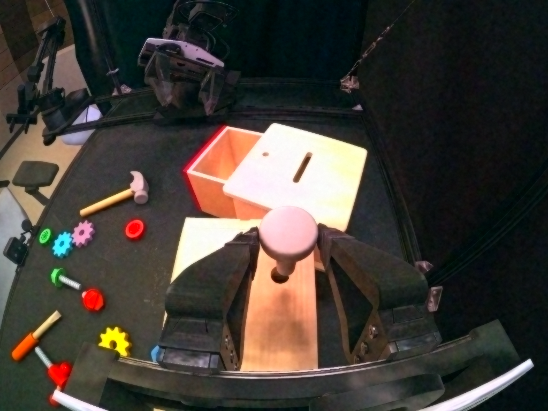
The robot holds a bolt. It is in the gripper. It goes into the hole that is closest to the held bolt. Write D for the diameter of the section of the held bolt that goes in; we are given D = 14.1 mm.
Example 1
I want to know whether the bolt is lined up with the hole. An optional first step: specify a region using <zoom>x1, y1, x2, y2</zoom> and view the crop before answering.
<zoom>240, 220, 340, 320</zoom>
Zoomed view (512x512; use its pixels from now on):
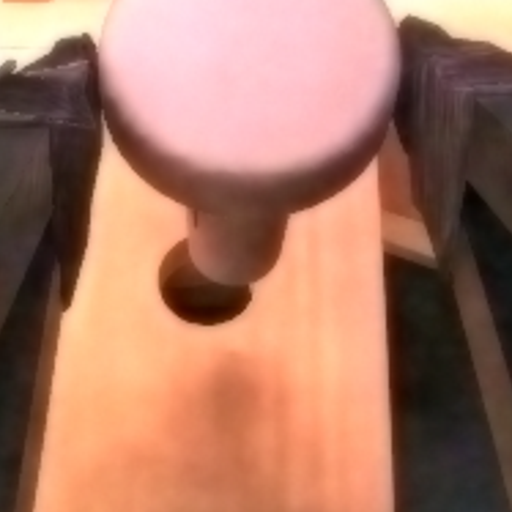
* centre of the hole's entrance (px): [207, 279]
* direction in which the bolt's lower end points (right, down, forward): [0.01, 0.61, 0.79]
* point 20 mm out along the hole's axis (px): [209, 232]
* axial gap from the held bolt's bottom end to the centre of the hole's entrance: 26.2 mm
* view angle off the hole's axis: 21 degrees
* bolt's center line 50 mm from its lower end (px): [249, 68]
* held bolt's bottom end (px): [234, 243]

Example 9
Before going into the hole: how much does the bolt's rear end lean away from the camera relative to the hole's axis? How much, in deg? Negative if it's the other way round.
1

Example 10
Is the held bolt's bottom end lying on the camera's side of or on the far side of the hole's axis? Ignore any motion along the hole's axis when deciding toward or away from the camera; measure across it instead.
camera's side

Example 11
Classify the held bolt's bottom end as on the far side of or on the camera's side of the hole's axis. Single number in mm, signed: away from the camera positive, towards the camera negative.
-4.1
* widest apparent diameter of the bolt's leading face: 94 px
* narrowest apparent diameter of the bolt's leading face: 85 px
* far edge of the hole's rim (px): [210, 234]
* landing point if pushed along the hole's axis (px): [228, 303]
